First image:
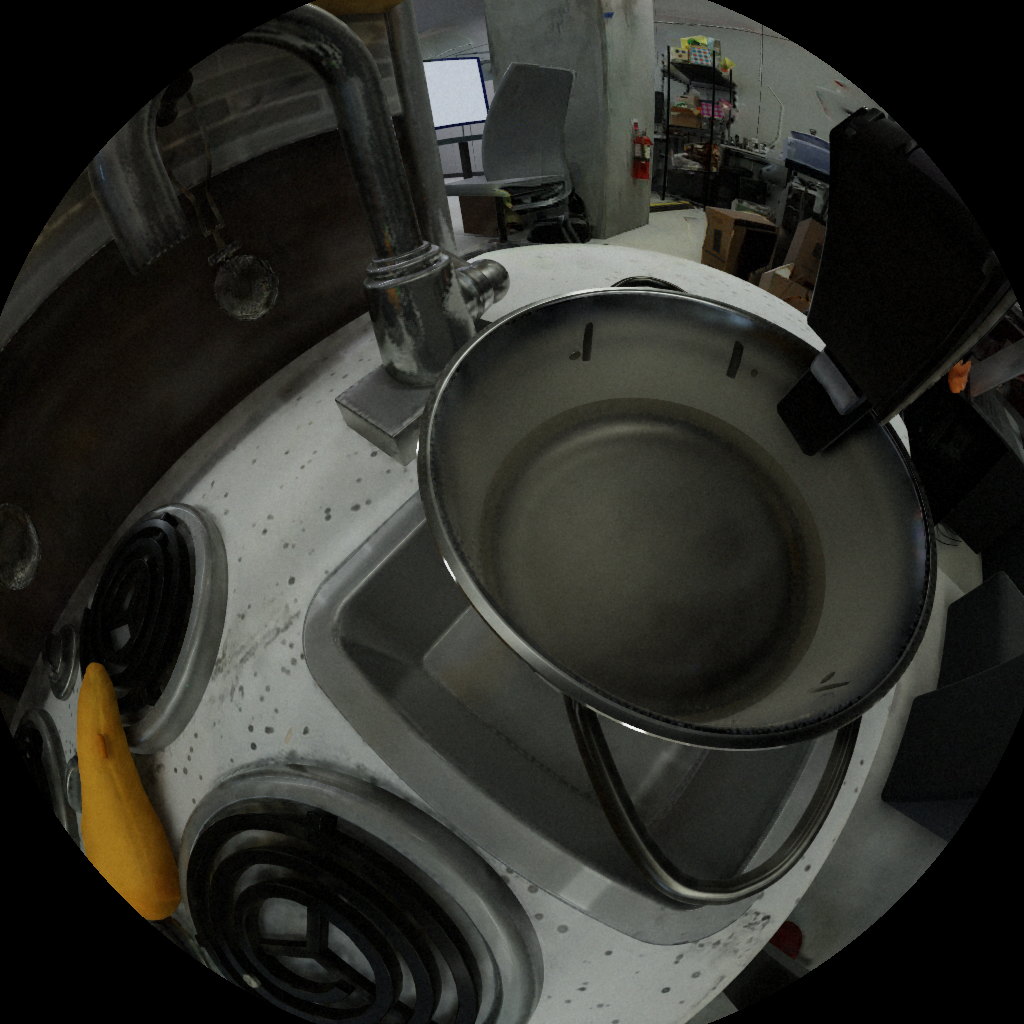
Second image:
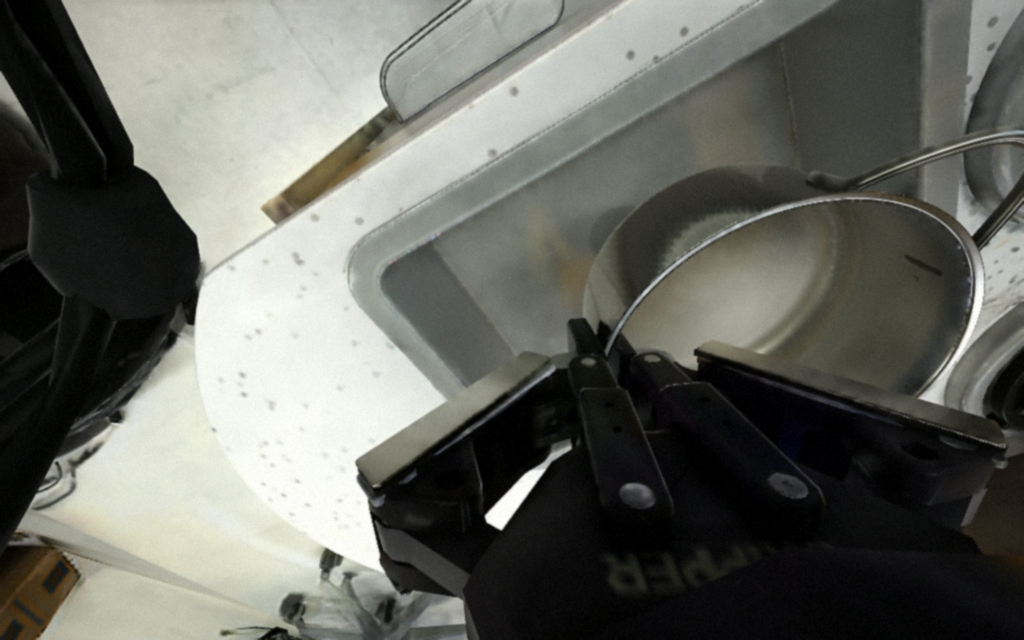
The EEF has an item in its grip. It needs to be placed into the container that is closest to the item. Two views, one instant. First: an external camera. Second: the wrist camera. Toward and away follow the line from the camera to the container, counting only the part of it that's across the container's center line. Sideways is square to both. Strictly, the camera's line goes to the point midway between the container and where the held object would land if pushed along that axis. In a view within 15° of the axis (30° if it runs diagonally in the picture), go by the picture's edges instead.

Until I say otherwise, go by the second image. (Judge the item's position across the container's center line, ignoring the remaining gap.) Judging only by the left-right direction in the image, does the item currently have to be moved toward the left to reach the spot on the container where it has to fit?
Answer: Yes
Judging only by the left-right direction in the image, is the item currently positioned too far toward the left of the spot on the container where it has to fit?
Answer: No
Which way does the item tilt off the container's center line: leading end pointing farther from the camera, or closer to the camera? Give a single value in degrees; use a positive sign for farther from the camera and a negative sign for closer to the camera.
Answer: 1
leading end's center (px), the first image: [658, 548]
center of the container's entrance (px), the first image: [692, 521]
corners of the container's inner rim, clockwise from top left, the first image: [322, 626], [637, 327], [873, 451], [700, 918]
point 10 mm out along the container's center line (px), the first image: [700, 505]
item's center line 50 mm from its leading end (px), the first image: [709, 448]
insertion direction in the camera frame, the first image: [0.08, 0.55, 0.83]
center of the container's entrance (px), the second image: [661, 294]
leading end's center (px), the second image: [703, 286]
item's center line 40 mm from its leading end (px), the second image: [745, 337]
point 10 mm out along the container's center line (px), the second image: [668, 305]
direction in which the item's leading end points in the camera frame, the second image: [-0.04, -0.57, 0.82]
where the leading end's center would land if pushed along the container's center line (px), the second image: [701, 285]
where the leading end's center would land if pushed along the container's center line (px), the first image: [657, 550]
